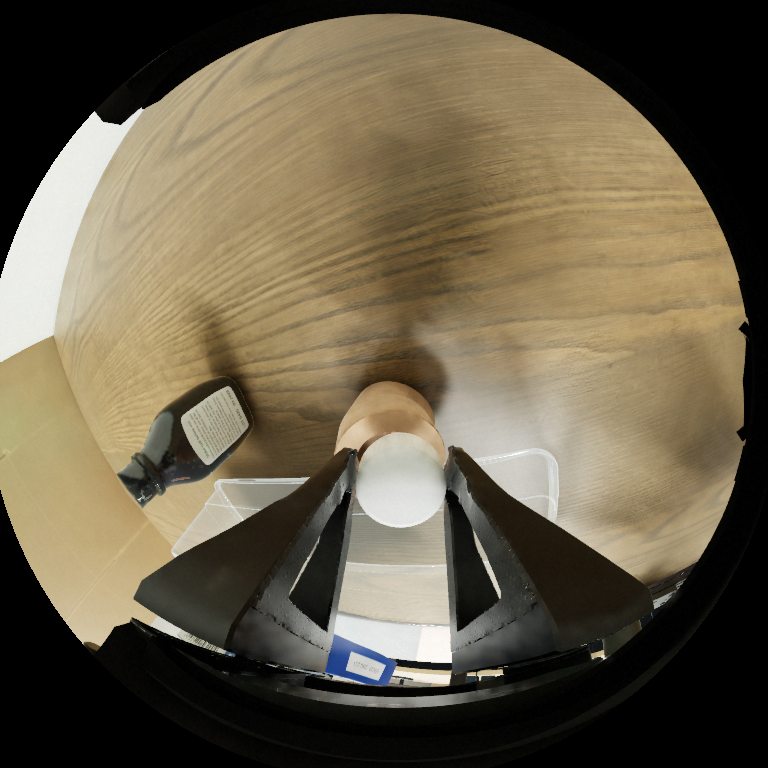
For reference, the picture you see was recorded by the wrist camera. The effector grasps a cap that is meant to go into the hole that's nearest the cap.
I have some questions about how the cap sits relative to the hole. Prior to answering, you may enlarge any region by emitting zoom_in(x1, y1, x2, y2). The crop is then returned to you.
zoom_in(300, 360, 460, 520)
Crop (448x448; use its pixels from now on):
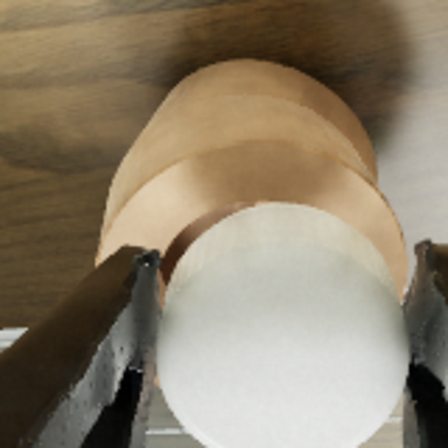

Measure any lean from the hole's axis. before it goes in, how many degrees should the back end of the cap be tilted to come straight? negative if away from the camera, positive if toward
-13°

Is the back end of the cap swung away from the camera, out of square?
No

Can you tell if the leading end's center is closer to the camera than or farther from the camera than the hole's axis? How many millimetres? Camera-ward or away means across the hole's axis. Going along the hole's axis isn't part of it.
closer, 6.4 mm

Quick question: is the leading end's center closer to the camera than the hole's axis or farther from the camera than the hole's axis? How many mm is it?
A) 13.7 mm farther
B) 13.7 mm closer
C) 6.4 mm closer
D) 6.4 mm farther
C

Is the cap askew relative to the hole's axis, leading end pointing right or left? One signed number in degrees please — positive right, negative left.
+4

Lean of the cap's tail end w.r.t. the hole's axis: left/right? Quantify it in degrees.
left, 4°
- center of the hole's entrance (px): [253, 289]
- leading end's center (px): [281, 302]
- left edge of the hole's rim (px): [157, 308]
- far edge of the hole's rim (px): [270, 365]
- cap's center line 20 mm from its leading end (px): [283, 363]
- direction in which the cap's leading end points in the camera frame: [0.04, -0.05, 1.00]
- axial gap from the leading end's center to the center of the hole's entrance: 15.5 mm
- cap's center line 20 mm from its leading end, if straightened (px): [302, 391]
